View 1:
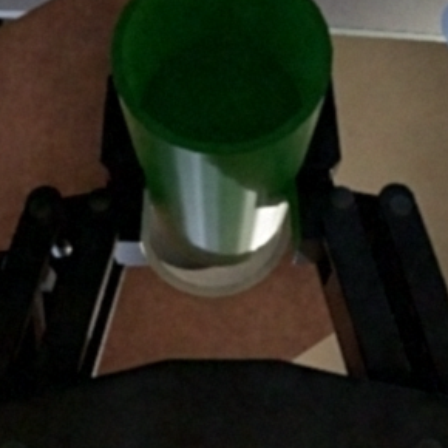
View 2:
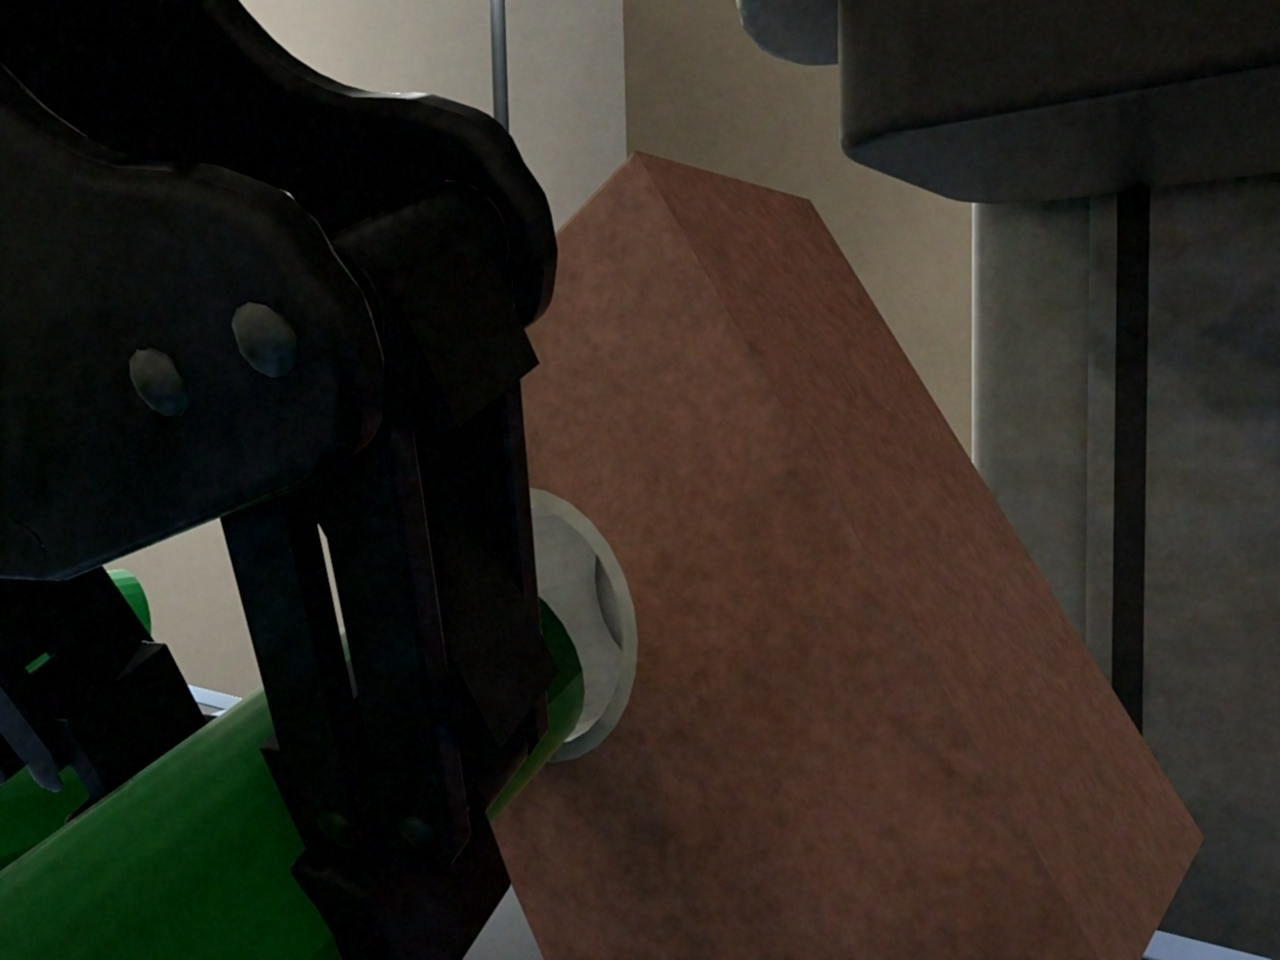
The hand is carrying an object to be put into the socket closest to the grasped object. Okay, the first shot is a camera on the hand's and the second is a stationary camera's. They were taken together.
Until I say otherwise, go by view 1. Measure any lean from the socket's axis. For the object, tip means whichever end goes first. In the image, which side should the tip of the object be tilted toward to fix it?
Left

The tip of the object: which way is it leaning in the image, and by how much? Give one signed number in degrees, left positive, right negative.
-9°

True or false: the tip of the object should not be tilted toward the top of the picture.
False

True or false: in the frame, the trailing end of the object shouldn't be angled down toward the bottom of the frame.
False

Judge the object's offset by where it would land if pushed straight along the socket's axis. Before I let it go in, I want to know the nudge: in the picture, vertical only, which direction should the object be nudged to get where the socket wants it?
Down
